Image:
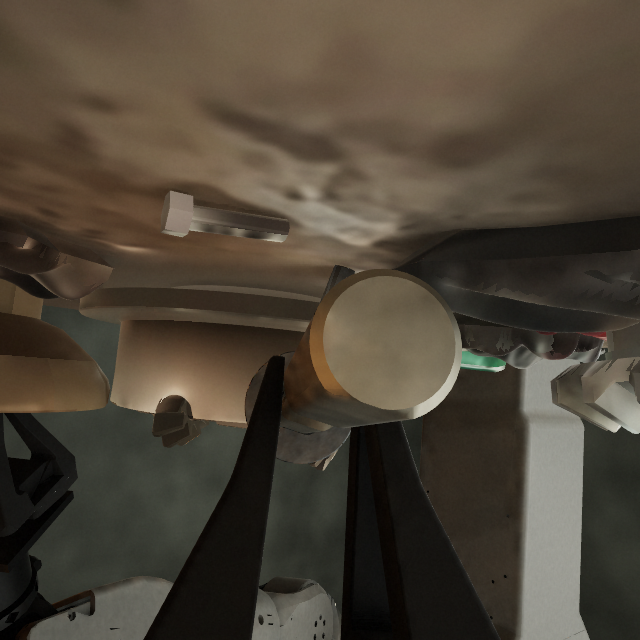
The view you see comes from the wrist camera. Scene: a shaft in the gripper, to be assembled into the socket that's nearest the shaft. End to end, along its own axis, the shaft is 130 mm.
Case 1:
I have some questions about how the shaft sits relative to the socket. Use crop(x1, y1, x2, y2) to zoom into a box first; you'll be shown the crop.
crop(220, 330, 360, 470)
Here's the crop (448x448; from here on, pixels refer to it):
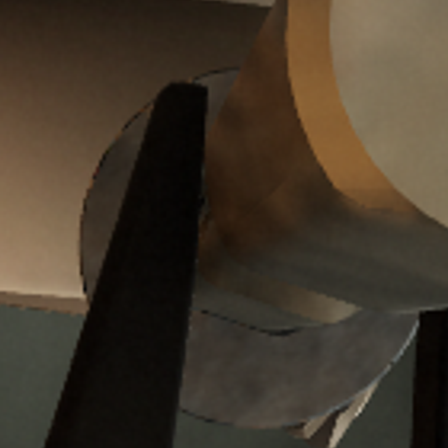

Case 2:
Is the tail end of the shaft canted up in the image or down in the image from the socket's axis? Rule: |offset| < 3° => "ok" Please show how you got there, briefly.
Leading end at (246, 247)
50 mm back along its center line: (298, 210)
If it were straight, that would be at (201, 280)
The difference has a component of 69.6 px up in the image
At about 11.77 px/mm, that's 69.6 / 11.77 = 5.9 mm
Its tail end leans asin(5.9 / 50) = 7° that way, so its leading end points down in the image
=> up
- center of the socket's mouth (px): (256, 244)
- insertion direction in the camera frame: [0.03, 0.11, 0.99]
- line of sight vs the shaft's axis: 6°

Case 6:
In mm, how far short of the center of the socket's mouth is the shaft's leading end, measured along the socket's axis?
Can't tell exactly when looking along the axis: roughly 0 to 14 mm. A side view would settle it.
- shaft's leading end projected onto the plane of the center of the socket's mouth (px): (252, 242)
